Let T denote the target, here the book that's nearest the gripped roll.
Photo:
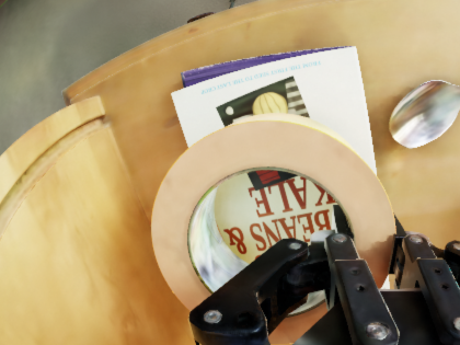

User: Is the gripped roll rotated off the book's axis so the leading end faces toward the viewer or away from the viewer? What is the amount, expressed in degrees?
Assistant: away, 5°
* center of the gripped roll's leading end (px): (276, 214)
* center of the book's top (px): (295, 207)
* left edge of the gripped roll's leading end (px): (181, 202)
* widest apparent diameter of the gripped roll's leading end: 193 px
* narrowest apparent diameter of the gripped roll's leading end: 182 px
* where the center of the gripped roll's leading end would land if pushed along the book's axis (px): (277, 207)
